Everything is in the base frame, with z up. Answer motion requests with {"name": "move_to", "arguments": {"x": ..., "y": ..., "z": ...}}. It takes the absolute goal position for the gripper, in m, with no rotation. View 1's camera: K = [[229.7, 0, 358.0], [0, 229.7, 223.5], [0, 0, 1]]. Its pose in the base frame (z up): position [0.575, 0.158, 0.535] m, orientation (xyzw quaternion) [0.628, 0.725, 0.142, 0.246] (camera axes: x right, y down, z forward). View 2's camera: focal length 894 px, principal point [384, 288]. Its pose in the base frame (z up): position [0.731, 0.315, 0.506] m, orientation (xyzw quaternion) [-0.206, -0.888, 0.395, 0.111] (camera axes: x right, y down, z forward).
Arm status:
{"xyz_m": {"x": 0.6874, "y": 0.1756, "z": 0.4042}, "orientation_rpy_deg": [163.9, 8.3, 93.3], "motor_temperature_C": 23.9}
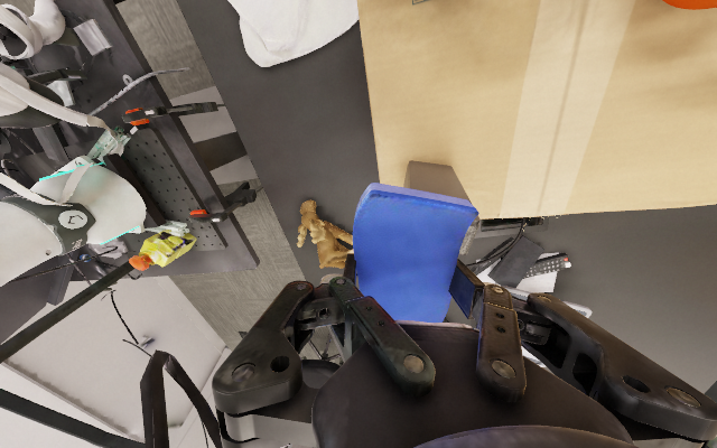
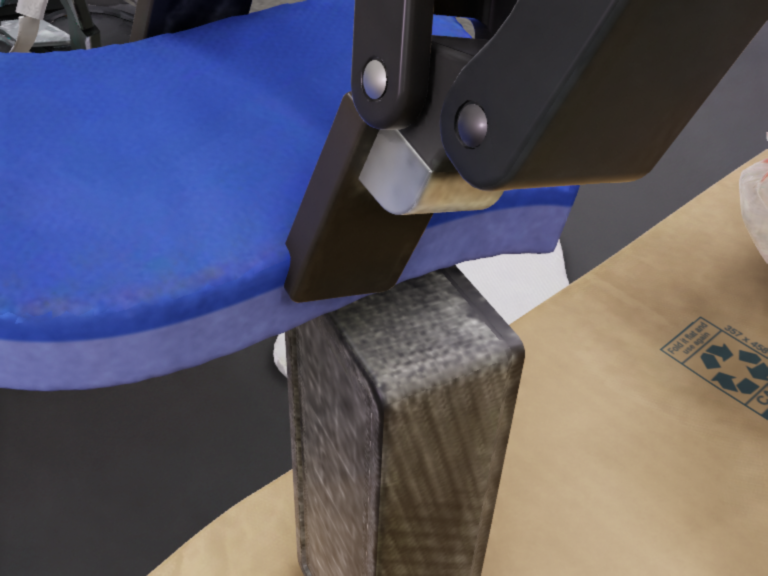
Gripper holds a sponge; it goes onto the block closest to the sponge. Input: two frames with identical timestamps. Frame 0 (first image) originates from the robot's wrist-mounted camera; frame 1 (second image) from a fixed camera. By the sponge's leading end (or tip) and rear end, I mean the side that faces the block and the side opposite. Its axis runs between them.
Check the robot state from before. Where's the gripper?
{"x": 0.6874, "y": 0.1756, "z": 0.4042}
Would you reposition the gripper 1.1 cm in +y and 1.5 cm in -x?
{"name": "move_to", "arguments": {"x": 0.6724, "y": 0.1866, "z": 0.4042}}
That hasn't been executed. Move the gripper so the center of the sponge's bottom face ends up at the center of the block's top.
{"name": "move_to", "arguments": {"x": 0.6669, "y": 0.1993, "z": 0.3923}}
